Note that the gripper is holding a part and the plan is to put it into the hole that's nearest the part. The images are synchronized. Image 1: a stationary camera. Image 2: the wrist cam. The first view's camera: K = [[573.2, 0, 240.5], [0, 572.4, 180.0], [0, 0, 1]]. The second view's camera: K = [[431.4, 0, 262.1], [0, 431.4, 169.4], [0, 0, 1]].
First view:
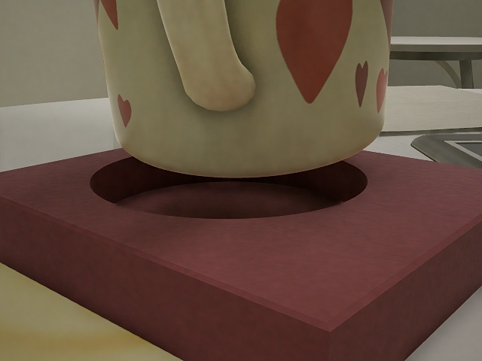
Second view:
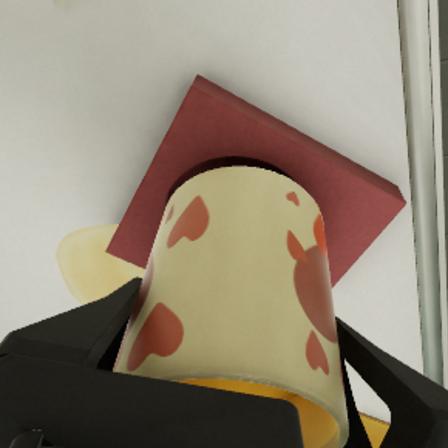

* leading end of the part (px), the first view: (249, 126)
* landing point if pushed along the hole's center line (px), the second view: (245, 211)
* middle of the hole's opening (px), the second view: (237, 223)
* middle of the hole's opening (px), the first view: (229, 174)
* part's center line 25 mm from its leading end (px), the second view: (240, 264)
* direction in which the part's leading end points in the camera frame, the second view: [0.03, -0.62, 0.79]
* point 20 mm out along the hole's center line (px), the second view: (234, 246)
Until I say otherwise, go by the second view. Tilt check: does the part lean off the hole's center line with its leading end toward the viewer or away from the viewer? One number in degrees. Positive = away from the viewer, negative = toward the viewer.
-10
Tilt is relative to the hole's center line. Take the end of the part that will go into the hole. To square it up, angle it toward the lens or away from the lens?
Away from the lens
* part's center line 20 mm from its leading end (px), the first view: (246, 61)
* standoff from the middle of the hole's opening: 13 mm
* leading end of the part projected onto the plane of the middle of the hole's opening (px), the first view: (248, 168)
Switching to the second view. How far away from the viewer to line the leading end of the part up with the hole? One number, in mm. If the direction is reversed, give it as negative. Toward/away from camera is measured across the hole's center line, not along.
8
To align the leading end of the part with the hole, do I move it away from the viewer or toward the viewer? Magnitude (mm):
8 mm away
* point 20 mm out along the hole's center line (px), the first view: (228, 107)
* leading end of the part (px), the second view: (243, 225)
